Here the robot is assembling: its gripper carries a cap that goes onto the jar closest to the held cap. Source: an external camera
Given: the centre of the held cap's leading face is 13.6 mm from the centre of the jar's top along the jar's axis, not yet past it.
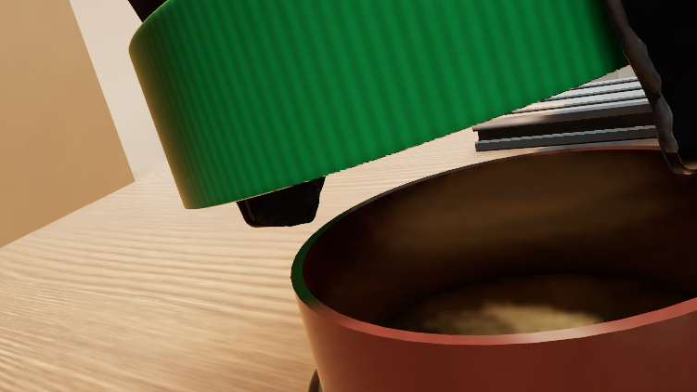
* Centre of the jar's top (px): (509, 222)
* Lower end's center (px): (404, 125)
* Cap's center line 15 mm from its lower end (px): (372, 22)
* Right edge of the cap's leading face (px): (679, 28)
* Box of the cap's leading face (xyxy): [185, 28, 695, 210]
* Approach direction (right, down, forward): [0.29, 0.89, 0.34]
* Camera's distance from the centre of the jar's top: 9.0 cm
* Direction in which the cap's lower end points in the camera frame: [0.35, 0.92, 0.18]
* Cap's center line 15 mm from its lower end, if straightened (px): (382, 17)
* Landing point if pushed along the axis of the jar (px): (421, 212)

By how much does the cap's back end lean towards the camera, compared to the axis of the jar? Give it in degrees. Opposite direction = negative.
-8

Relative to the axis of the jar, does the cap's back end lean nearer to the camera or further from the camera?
Further

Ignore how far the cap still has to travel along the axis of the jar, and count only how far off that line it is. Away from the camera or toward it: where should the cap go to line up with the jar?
Toward it

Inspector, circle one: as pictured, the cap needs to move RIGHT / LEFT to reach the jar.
Right

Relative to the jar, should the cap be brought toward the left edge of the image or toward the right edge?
It should be brought toward the right edge.

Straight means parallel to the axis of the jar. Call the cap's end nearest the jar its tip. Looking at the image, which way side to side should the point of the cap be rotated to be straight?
Left

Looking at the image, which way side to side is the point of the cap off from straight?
Right
